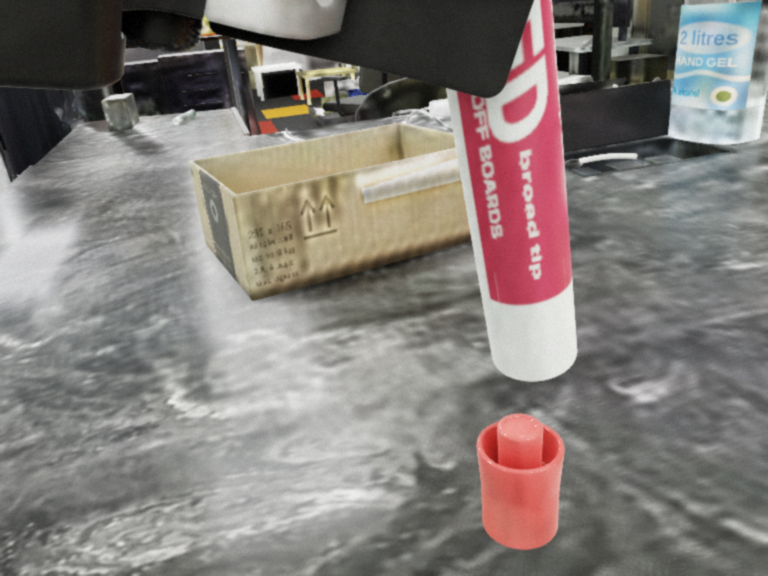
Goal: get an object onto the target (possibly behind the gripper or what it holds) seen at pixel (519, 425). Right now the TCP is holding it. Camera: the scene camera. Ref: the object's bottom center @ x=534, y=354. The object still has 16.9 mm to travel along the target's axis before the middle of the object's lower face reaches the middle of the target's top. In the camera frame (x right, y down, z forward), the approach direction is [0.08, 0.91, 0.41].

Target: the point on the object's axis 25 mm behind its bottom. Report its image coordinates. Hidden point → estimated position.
x=521, y=251
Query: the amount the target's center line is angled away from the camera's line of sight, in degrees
53°
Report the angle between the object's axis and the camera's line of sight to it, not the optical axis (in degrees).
49°
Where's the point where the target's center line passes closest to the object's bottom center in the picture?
x=520, y=357
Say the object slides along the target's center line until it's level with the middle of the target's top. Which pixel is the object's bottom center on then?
x=533, y=422
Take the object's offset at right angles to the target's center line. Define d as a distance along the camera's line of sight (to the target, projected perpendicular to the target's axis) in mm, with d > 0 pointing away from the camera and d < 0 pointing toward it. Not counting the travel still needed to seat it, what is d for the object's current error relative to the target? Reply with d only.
1.2
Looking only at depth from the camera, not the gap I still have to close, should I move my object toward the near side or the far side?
Toward the near side.
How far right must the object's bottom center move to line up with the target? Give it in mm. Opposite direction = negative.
-2.8
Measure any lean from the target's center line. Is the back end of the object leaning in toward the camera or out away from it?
toward
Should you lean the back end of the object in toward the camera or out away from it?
away
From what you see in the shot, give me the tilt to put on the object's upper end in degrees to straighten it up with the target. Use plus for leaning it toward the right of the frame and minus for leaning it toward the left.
6°
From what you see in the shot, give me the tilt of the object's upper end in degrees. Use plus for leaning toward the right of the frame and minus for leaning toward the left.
-6°
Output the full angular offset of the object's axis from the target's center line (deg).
12°
